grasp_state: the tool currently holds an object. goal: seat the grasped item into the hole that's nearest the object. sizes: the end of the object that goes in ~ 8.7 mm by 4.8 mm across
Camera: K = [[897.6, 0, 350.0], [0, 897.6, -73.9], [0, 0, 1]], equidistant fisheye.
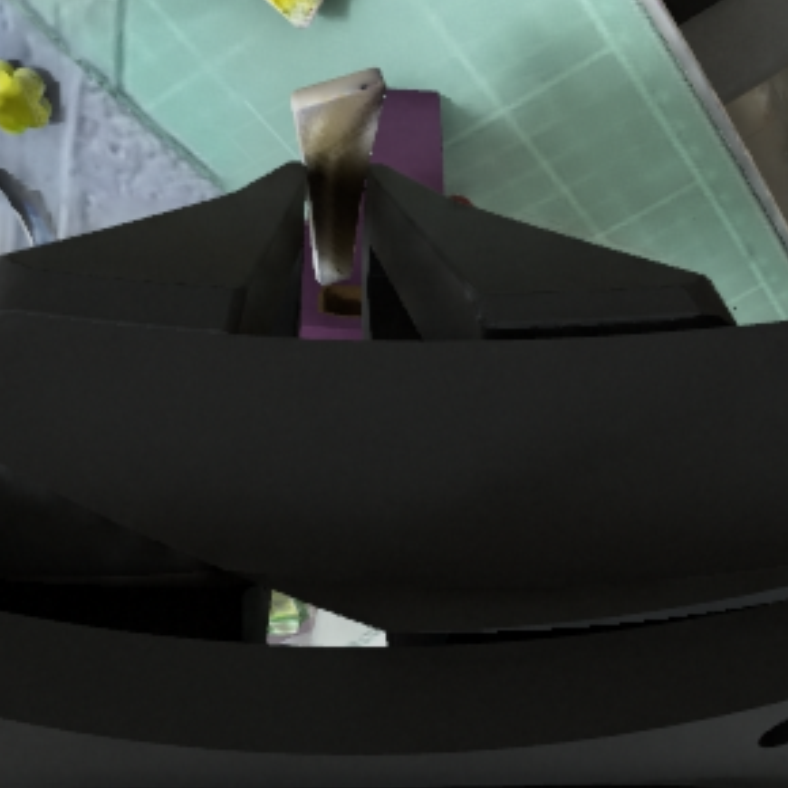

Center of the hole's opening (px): (353, 301)
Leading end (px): (332, 274)
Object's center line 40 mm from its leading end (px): (339, 97)
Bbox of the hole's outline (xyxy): [321, 286, 385, 316]
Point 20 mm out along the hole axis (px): (359, 215)
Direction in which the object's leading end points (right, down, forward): [-0.04, 0.86, 0.50]
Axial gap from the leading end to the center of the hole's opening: 4.7 mm
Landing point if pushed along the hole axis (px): (331, 293)

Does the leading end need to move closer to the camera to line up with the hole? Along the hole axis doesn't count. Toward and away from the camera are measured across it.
Yes

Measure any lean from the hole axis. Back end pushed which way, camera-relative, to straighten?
Away from the camera.

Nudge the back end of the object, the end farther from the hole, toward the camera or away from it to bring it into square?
Away from it

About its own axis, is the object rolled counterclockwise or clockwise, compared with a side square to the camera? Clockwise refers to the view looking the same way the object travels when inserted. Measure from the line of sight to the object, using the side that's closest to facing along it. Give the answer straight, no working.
Counterclockwise

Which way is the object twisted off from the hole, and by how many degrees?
Counterclockwise, 17.5°

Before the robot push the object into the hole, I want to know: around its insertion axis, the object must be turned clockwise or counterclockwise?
Clockwise

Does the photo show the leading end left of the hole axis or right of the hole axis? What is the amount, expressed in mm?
Left, 3.8 mm

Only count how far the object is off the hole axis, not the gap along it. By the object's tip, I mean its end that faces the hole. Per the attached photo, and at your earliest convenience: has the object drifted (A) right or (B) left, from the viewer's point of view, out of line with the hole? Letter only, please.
B
